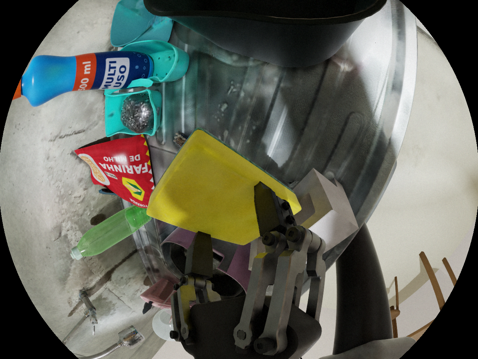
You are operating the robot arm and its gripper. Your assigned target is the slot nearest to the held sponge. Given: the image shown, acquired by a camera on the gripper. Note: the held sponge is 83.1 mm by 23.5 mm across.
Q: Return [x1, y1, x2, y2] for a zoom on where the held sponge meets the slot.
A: [70, 99, 330, 359]
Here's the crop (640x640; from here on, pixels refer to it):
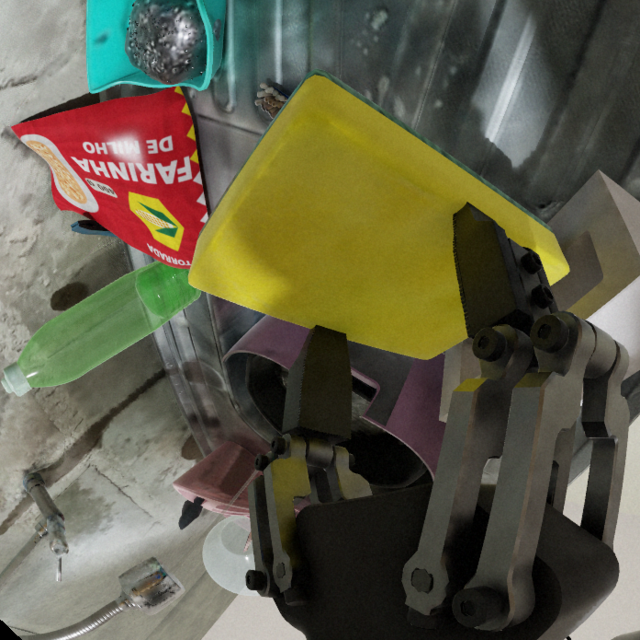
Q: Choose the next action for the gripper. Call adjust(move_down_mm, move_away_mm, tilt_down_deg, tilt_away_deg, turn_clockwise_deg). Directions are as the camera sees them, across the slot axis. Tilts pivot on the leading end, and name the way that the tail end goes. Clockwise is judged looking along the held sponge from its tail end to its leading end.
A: adjust(0.0, -13.6, -3, 21, 1)
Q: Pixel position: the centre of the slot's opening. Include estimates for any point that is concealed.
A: [520, 317]
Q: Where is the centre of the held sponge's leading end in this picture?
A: [487, 300]
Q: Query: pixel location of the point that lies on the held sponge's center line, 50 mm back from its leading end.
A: [403, 265]
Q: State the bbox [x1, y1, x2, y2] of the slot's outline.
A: [459, 228, 604, 388]
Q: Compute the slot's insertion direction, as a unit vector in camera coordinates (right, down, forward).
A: [0.85, 0.49, 0.19]
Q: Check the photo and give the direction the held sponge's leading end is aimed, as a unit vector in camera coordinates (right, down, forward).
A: [0.73, 0.42, 0.54]
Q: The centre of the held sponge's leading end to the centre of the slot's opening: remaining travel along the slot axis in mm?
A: 10.9 mm
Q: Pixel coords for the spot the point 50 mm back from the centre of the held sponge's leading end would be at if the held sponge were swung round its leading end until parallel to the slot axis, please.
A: [389, 249]
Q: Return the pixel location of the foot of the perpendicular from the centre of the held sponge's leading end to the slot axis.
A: [501, 307]
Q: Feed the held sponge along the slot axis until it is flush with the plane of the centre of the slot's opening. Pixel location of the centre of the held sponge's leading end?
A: [506, 310]
